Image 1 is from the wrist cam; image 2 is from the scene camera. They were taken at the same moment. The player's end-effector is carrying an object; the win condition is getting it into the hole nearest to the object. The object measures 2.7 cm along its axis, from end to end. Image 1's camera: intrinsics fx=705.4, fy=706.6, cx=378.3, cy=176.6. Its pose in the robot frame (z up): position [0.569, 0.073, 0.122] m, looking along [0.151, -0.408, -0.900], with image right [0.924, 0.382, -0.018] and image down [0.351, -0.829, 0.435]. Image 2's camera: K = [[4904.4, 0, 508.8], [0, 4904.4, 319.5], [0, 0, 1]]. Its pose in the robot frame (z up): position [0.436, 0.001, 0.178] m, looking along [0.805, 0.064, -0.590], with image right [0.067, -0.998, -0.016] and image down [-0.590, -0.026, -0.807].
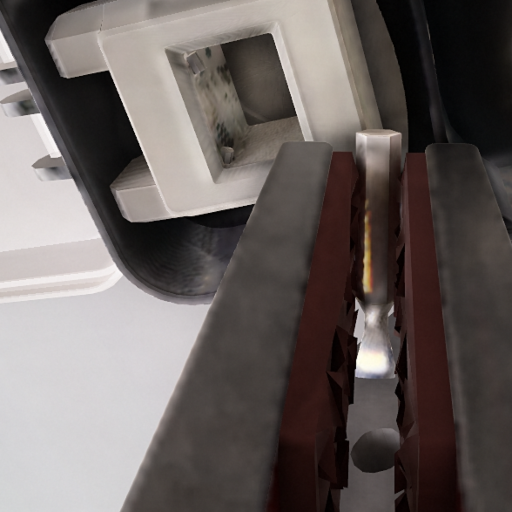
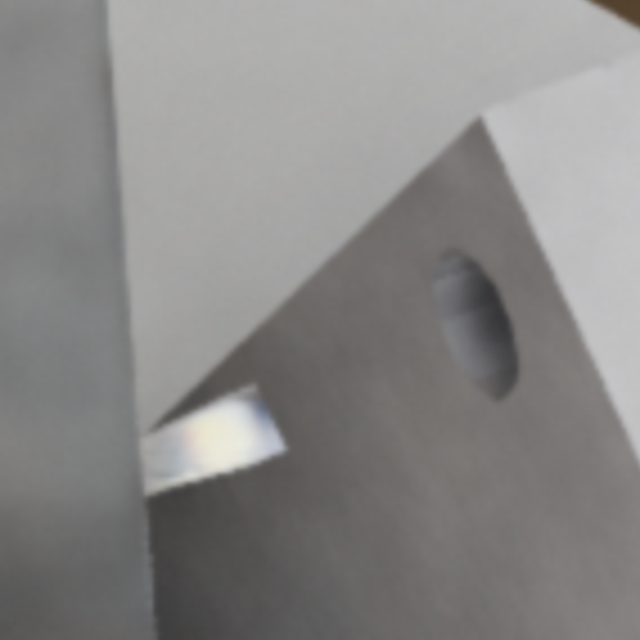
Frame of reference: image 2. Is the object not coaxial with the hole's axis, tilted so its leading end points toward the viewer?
yes
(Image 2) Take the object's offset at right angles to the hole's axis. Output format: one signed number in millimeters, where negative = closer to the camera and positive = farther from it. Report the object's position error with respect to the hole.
3
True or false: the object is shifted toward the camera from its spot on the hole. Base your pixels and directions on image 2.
False
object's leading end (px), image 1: (375, 376)
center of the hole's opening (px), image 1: (378, 449)
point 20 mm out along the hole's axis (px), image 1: (330, 307)
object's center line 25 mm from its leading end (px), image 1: (378, 154)
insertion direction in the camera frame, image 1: [0.24, 0.88, 0.42]
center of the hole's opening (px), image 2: (475, 323)
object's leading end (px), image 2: (270, 417)
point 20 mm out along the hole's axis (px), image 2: (25, 497)
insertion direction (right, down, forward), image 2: [0.85, -0.33, 0.42]
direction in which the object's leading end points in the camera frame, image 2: [0.93, -0.36, 0.11]
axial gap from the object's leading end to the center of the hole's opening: 8 mm
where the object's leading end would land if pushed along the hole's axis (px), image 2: (453, 346)
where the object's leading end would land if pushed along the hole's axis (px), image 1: (392, 432)
